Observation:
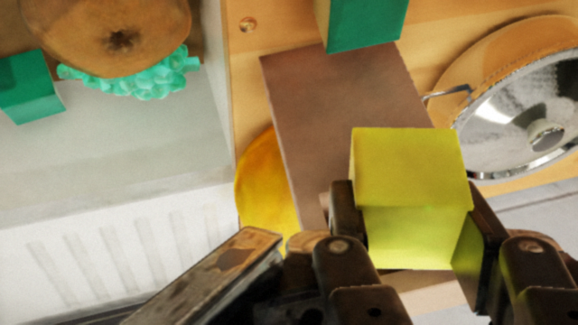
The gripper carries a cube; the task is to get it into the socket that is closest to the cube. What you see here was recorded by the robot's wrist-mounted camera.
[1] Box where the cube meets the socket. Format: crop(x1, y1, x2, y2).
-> crop(230, 5, 550, 325)
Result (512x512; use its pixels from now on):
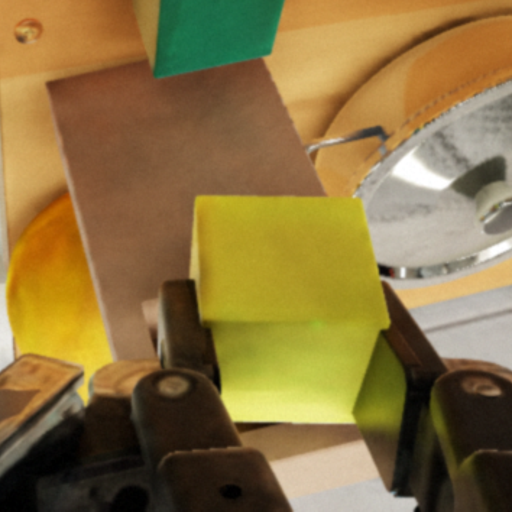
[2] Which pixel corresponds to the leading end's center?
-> x=267, y=358
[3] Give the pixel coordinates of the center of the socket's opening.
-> x=242, y=351
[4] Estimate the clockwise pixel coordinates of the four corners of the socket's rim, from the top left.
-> x=140, y=302, x=296, y=265, x=355, y=405, x=182, y=447
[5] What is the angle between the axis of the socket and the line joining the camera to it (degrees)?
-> 29
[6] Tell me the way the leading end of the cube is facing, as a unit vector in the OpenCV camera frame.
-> [0.03, 0.68, 0.73]
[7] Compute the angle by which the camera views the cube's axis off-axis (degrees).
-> 37
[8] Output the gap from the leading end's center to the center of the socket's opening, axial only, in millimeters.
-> 8
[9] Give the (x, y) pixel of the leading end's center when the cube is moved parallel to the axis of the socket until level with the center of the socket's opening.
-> x=264, y=377
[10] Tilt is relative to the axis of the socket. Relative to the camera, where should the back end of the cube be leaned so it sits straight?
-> Toward the camera
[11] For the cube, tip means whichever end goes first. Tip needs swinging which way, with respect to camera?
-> Away from the camera.
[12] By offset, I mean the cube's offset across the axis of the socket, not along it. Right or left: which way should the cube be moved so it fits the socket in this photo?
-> left
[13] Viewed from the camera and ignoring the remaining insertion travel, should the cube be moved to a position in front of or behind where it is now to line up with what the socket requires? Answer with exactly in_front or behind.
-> behind
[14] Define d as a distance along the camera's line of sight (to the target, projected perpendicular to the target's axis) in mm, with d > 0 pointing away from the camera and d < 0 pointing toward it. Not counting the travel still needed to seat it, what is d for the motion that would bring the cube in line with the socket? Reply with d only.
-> 5
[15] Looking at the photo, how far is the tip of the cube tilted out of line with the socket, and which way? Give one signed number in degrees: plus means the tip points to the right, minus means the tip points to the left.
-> -2°
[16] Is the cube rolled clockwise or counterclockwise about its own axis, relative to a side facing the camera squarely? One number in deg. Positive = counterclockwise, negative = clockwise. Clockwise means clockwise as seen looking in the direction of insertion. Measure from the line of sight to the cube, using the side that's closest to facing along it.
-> +13
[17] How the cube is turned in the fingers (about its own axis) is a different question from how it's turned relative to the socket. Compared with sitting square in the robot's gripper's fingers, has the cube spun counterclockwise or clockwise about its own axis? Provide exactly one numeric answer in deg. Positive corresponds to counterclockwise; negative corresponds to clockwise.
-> -1
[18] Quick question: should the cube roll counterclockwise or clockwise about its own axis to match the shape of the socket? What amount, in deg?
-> 14° counterclockwise
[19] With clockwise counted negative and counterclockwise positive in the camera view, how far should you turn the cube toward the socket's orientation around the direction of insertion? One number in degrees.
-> +14°
